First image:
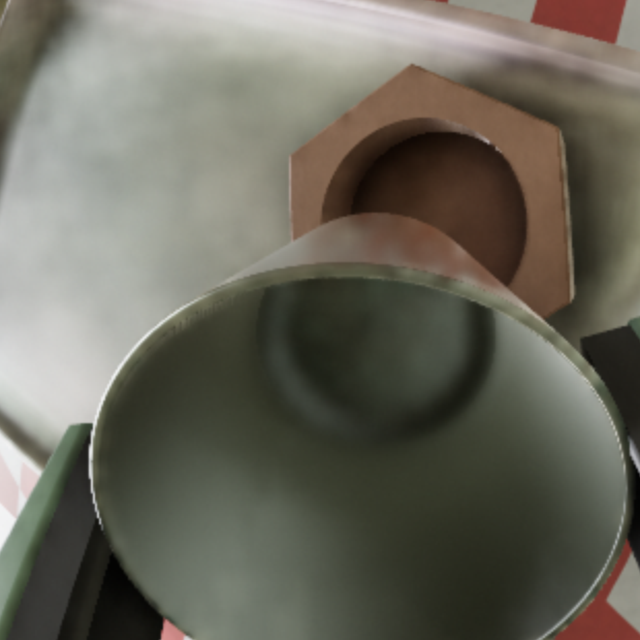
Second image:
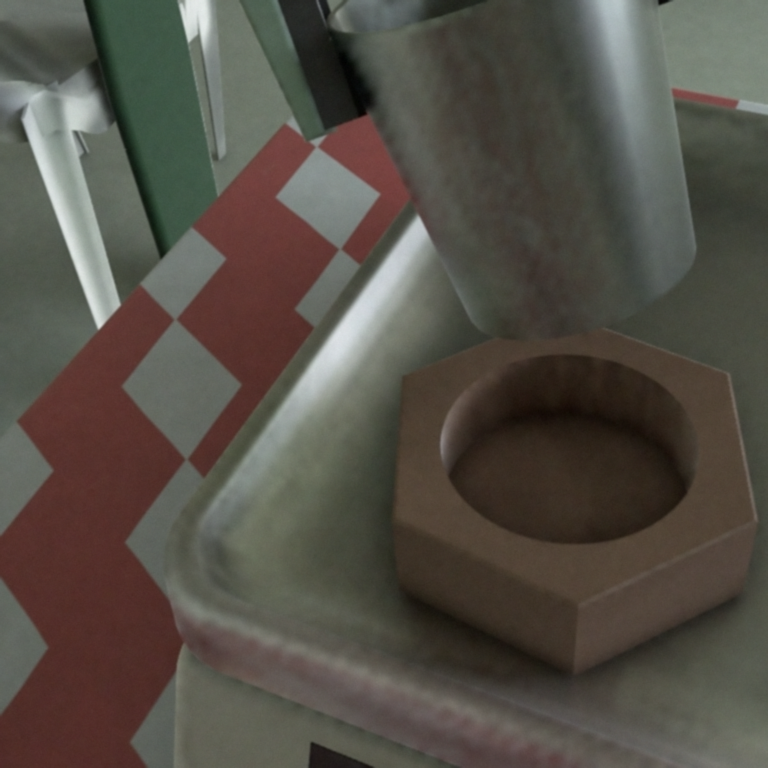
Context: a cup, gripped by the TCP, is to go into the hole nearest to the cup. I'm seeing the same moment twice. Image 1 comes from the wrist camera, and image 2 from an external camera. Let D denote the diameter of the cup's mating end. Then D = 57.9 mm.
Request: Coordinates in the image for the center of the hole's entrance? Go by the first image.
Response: (418, 224)
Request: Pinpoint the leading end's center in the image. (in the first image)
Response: (376, 327)
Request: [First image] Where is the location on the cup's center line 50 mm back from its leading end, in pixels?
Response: (366, 436)
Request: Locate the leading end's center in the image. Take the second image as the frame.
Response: (579, 277)
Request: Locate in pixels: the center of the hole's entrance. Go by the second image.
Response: (568, 442)
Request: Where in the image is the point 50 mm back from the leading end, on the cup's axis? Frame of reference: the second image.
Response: (515, 77)
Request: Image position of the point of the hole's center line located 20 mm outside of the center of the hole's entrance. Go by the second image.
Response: (571, 382)
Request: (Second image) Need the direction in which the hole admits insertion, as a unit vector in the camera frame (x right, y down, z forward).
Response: [0.07, 0.71, 0.70]
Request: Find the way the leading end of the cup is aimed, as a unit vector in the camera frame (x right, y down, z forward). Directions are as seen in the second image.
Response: [0.35, 0.82, 0.46]
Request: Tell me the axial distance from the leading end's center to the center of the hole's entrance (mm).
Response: 29.2 mm
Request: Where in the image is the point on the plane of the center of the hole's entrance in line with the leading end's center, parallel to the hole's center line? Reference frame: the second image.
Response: (574, 367)
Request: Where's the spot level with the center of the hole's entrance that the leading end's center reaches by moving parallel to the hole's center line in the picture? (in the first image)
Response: (414, 315)
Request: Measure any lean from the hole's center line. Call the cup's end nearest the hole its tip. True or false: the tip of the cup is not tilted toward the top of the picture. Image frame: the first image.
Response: False
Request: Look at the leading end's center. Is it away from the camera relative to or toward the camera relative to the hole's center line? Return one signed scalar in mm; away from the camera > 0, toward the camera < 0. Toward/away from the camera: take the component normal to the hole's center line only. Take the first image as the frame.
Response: +4.1
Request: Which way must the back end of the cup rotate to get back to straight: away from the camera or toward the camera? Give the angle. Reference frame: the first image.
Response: Away from the camera, 17°
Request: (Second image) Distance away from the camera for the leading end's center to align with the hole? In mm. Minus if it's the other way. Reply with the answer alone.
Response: -25.2
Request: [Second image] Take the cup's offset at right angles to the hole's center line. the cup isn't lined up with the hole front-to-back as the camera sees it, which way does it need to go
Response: forward, toward the camera
